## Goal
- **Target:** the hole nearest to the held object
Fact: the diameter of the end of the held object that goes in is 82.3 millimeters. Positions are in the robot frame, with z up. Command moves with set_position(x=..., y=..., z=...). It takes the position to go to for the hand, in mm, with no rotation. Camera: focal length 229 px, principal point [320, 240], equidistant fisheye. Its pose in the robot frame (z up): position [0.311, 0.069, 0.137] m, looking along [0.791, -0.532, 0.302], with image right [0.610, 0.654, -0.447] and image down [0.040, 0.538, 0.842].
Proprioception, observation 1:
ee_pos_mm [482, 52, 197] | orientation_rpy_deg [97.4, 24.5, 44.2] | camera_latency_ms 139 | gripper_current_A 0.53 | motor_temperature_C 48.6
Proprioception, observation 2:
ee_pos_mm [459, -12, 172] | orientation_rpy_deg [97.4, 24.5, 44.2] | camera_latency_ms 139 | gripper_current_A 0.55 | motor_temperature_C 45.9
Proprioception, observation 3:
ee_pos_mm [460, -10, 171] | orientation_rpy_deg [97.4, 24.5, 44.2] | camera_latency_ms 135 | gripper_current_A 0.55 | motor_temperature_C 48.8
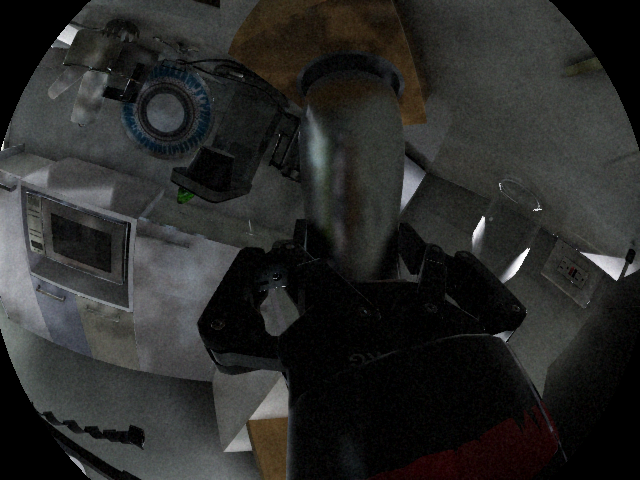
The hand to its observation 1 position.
set_position(x=482, y=52, z=197)
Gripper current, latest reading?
0.55 A
